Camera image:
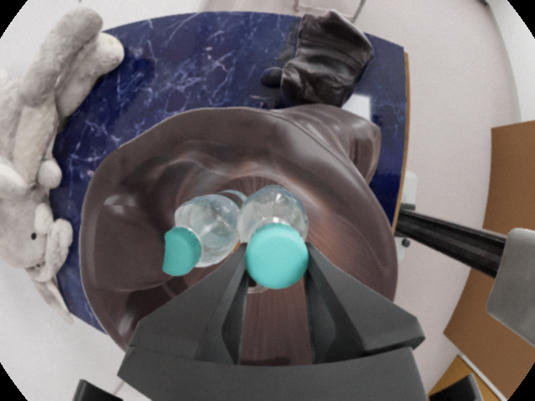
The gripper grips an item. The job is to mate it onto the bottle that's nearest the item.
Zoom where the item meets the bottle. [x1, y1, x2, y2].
[200, 180, 310, 290]
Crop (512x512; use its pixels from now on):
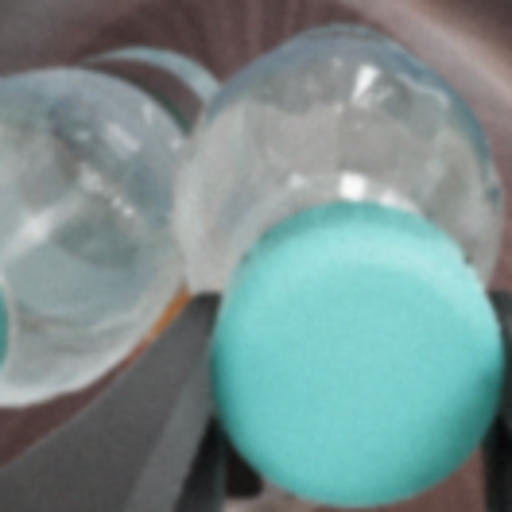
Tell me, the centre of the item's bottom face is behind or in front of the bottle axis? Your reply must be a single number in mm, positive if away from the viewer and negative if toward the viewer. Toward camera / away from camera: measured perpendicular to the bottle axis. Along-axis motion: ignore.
-1.9
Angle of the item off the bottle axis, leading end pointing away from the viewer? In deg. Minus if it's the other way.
0.8
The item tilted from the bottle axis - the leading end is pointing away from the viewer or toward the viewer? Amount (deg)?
0.8° away
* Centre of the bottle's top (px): (334, 283)
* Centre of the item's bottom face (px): (353, 332)
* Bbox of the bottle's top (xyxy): [222, 172, 447, 387]
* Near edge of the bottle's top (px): (334, 172)
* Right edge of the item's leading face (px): (488, 329)
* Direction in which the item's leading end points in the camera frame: [0.01, -0.08, 1.00]
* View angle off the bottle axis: 16.2°
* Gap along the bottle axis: 26.9 mm
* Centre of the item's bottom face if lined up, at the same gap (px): (332, 347)
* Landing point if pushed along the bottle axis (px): (352, 271)
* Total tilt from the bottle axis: 1.1°
